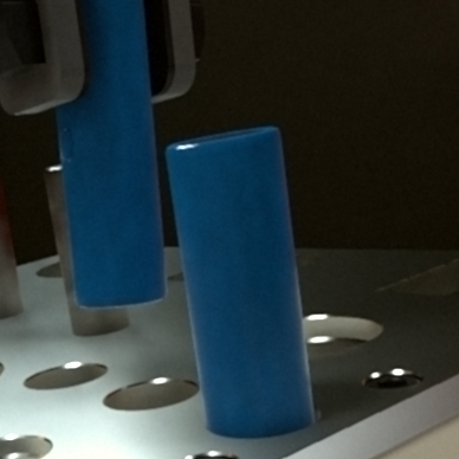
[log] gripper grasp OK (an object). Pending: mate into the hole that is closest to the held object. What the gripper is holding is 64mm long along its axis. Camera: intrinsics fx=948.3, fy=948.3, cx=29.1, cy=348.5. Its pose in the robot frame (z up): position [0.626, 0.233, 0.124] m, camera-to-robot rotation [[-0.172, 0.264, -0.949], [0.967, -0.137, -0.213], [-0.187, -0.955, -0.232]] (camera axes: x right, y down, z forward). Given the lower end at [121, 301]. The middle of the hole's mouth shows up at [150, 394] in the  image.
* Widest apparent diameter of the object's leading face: 93 px
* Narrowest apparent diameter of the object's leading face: 11 px
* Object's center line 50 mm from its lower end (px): [97, 38]
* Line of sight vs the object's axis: 83°
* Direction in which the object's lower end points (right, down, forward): [0.11, 0.98, 0.16]
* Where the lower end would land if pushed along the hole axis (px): [136, 392]
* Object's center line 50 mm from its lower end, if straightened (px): [76, 39]
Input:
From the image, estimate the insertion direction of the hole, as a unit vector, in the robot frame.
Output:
[0.00, 0.00, -1.00]
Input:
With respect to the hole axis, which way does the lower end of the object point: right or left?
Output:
Left
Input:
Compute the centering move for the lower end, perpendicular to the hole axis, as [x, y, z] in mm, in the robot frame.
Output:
[2.6, 2.9, 0.0]
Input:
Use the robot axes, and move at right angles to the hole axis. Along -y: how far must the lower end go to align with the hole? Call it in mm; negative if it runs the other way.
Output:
-3
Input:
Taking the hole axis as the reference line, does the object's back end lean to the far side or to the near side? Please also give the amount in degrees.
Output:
Far side, 5°
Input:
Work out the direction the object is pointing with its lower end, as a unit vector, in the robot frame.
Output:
[0.09, -0.07, -0.99]
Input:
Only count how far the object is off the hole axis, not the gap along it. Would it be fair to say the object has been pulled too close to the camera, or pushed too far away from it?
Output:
pushed
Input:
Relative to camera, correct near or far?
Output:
Near
